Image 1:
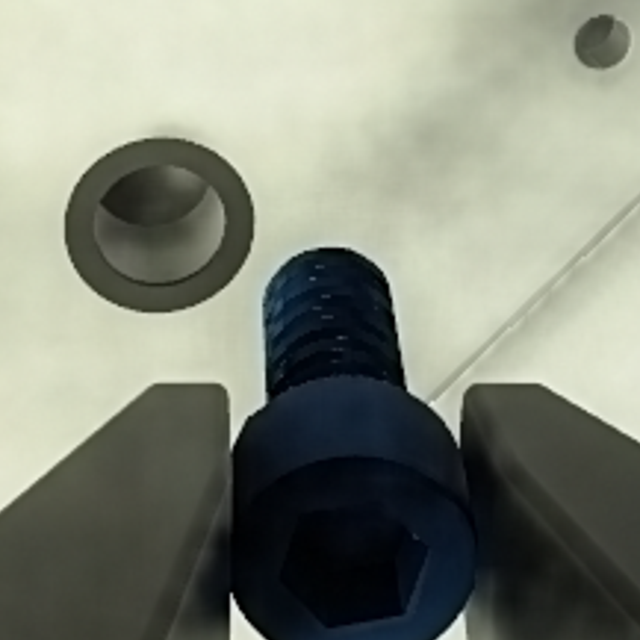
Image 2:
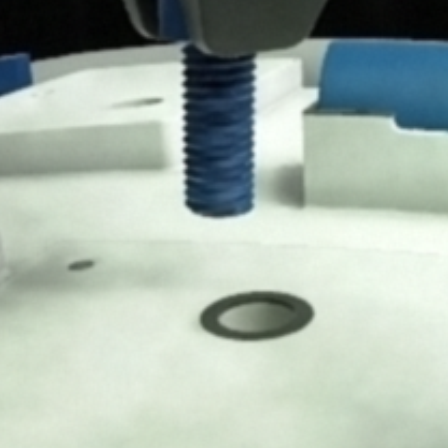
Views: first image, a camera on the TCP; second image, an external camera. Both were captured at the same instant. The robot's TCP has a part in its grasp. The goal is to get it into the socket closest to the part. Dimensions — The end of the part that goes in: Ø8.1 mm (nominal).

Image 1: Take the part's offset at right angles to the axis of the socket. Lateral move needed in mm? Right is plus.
-9.4 mm
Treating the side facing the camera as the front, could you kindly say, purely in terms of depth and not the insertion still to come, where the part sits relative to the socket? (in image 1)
Behind it
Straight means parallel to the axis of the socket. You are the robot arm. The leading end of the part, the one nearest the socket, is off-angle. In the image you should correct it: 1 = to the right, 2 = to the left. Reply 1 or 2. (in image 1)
2
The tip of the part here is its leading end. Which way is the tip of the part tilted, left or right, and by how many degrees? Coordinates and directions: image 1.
Right, 5.6 degrees
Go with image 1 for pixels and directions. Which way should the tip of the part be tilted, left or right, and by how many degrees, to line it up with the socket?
Left, 5.6 degrees
